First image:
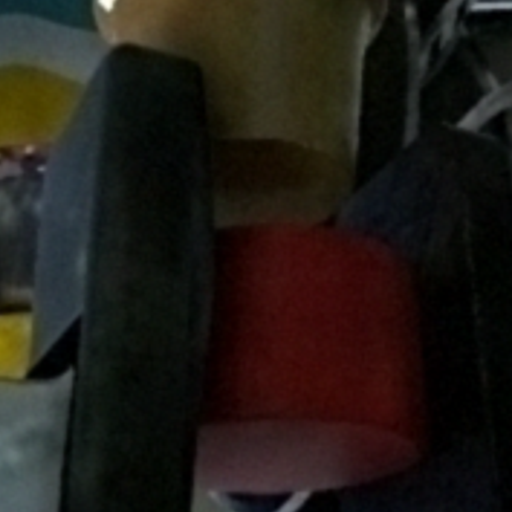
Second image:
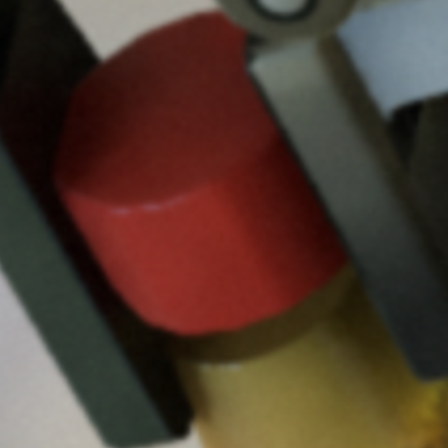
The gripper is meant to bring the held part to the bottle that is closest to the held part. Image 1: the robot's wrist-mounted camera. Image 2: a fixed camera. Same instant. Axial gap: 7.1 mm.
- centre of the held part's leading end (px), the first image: (267, 286)
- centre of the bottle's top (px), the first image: (243, 193)
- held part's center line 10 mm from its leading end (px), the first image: (268, 404)
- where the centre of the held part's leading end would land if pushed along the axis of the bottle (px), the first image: (265, 206)
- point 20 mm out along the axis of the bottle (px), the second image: (161, 114)
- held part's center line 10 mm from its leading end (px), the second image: (201, 145)
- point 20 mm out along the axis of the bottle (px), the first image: (246, 432)
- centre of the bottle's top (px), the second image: (258, 288)
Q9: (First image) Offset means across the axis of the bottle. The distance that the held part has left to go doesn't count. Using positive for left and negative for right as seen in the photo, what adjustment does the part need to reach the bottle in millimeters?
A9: +2 mm
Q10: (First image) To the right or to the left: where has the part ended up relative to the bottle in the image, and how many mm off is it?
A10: To the right, 2 mm
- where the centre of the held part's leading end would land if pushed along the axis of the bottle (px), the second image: (285, 294)
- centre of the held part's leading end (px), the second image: (251, 233)
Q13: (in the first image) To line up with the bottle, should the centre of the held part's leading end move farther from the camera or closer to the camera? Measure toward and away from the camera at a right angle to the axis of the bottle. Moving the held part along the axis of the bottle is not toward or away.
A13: closer
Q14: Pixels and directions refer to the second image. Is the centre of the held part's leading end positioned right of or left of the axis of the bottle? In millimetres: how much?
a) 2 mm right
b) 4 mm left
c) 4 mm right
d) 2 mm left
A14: a
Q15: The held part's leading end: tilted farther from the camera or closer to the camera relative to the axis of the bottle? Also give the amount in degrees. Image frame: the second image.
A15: closer, 1°
